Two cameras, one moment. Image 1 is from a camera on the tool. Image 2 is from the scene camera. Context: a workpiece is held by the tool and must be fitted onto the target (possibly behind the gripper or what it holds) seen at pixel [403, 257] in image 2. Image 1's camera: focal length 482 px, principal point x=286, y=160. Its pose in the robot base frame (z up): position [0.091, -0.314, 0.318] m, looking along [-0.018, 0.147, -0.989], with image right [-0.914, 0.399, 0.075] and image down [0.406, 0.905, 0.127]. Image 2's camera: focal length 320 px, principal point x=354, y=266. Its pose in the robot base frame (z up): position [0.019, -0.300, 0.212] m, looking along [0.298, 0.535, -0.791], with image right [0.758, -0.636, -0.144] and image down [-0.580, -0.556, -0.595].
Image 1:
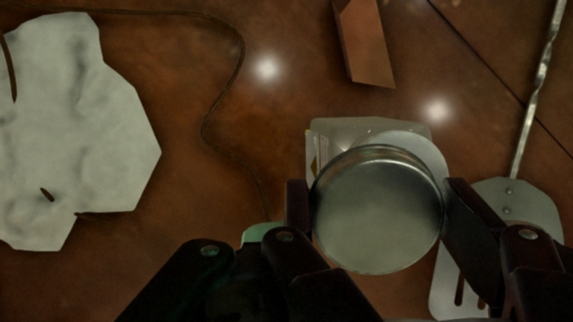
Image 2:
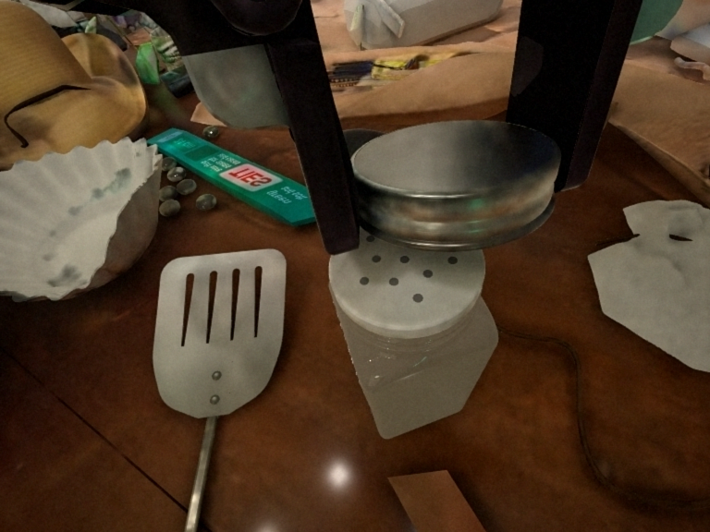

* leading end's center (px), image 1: x=372, y=204
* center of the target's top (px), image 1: x=398, y=184
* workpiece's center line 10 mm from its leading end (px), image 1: x=377, y=218
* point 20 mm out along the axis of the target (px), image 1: x=417, y=194
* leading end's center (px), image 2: x=444, y=196
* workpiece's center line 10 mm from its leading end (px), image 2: x=446, y=154
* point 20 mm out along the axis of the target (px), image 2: x=401, y=196
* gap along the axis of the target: 11.3 mm
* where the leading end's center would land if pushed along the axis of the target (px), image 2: x=441, y=229
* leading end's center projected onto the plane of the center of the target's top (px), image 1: x=364, y=197
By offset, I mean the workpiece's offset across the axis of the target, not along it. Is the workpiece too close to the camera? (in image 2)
No.
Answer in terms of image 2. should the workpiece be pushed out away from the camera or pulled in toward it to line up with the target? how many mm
pulled in toward the camera, 9.8 mm
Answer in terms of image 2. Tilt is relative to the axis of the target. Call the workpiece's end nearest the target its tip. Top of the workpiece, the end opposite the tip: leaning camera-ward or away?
Away
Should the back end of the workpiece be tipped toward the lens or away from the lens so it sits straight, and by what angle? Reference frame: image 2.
Toward the lens, 14°
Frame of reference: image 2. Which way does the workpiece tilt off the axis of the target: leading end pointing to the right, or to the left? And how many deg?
right, 3 degrees
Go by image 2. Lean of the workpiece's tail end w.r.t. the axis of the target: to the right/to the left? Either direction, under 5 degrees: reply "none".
none
